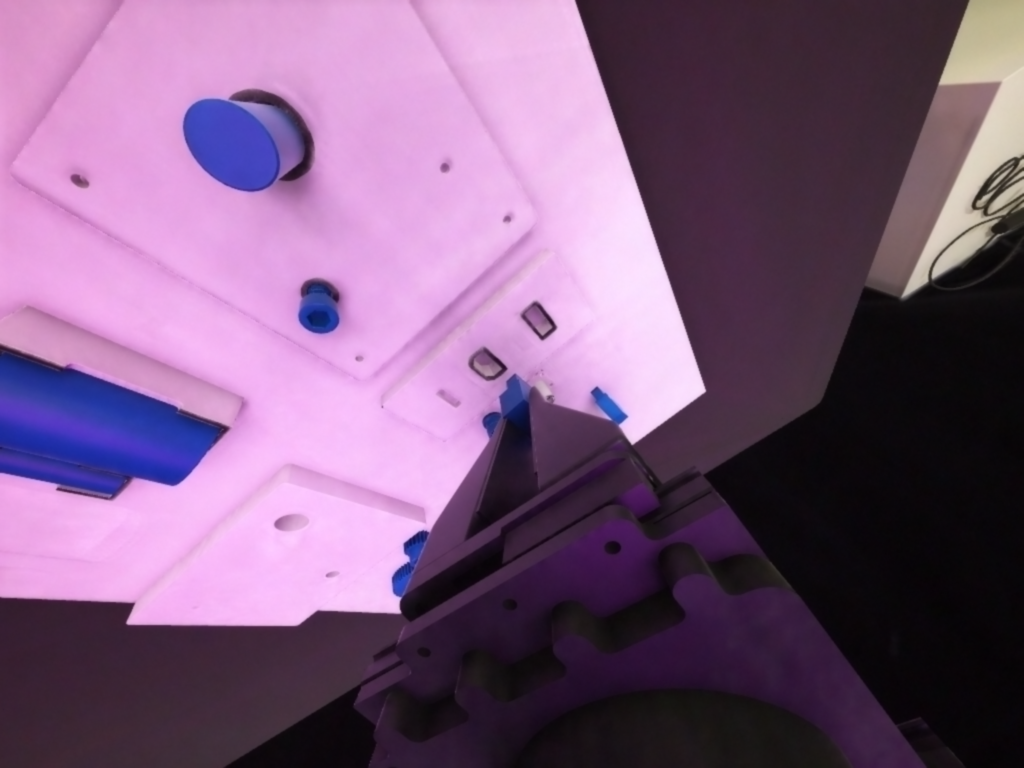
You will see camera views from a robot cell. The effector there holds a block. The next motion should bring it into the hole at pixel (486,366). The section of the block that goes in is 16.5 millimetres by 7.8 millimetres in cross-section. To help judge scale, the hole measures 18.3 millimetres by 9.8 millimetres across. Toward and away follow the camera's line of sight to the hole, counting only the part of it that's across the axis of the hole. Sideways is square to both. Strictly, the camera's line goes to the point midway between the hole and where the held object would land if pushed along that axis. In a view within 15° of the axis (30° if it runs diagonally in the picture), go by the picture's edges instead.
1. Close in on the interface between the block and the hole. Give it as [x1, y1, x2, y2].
[430, 310, 600, 480]
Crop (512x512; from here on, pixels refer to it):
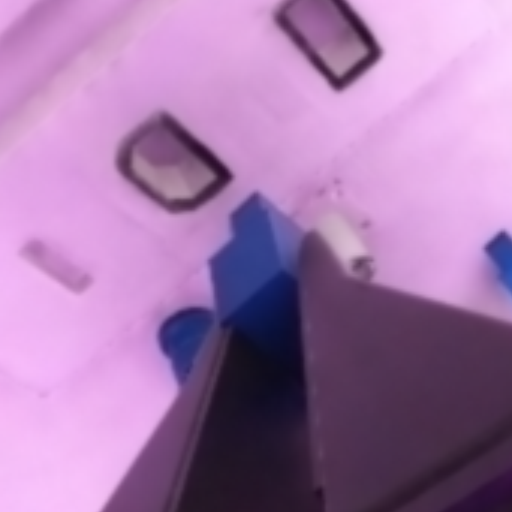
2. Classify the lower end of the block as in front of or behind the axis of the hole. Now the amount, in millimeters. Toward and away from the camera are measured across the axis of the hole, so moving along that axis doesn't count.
1.8 mm in front
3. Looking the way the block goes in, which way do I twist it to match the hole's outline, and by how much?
Clockwise, 5.9°
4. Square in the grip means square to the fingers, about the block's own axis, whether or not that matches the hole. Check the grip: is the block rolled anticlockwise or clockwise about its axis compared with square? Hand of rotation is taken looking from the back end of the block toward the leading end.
Anticlockwise
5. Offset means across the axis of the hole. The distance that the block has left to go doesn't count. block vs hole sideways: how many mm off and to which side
10.0 mm, right
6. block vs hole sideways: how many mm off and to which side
10.0 mm, right
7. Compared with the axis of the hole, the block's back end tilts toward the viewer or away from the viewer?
Toward
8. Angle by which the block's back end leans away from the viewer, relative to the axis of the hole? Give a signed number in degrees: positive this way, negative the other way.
-12.4
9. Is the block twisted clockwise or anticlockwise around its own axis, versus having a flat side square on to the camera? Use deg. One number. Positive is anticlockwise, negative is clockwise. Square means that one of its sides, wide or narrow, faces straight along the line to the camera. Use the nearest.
30.0
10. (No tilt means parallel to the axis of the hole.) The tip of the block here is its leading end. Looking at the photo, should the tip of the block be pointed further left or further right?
It should be pointed further left.
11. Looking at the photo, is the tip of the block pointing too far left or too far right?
It's pointing too far right.
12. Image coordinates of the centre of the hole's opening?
(170,169)
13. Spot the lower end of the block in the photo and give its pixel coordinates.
(274,237)
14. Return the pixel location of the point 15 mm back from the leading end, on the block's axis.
(289,290)
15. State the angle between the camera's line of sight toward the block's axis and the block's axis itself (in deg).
32.8
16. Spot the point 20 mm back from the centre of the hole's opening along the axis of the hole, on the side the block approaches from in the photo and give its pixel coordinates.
(204,235)
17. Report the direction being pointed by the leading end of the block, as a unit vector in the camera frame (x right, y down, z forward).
[-0.12, -0.51, 0.85]
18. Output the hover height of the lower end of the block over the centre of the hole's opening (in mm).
30.0
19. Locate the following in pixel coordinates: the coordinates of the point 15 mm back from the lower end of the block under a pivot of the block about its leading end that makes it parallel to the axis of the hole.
(311,298)
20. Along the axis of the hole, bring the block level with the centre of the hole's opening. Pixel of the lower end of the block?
(215,135)
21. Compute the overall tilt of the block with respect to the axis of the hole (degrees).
15.0
